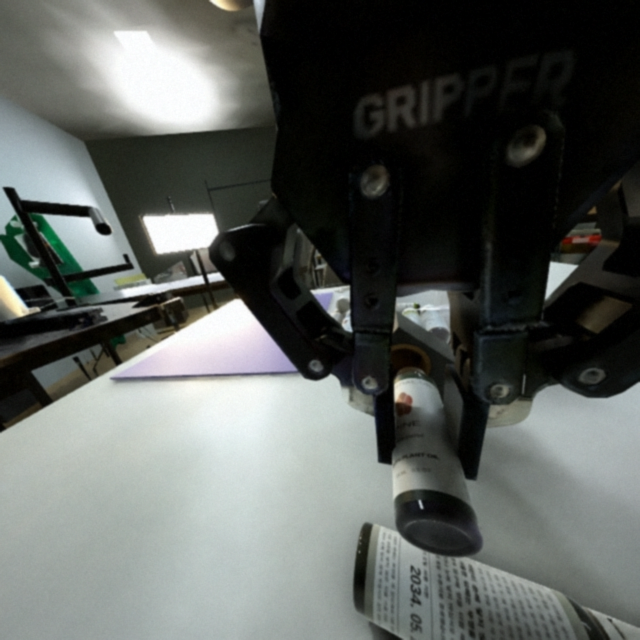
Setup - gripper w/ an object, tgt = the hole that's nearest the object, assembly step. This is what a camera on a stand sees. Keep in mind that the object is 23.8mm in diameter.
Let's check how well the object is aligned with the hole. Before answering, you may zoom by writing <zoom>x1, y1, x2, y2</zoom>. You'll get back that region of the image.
<zoom>280, 350, 550, 620</zoom>
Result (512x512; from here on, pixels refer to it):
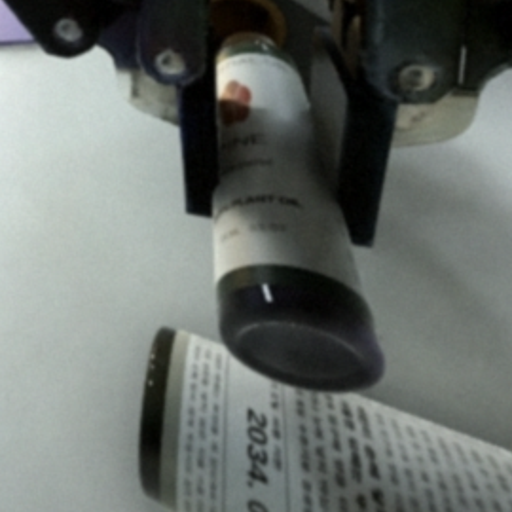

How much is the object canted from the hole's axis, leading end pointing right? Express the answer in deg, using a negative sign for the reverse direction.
+1

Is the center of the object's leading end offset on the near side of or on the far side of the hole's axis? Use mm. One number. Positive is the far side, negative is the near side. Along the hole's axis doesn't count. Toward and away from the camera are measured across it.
+3.3

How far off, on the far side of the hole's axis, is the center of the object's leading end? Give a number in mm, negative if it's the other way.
+3.3

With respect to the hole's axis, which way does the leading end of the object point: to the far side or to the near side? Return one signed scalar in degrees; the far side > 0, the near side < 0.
-4

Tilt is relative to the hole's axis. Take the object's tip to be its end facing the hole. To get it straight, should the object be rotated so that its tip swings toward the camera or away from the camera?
Away from the camera

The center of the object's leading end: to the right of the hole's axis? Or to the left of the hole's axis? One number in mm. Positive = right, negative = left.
+2.8

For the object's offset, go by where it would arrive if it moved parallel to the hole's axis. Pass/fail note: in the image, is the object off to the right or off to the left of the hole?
Off to the right
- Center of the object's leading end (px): x=248, y=53
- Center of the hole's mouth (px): x=234, y=30
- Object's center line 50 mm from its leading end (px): x=276, y=223
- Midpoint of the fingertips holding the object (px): x=266, y=188
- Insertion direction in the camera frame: [0.26, -0.38, 0.89]
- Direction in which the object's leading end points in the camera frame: [0.26, -0.44, 0.86]
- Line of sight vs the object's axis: 40°
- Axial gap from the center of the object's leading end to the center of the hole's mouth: 7.6 mm
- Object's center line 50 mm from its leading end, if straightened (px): x=278, y=213
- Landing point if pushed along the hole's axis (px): x=245, y=38
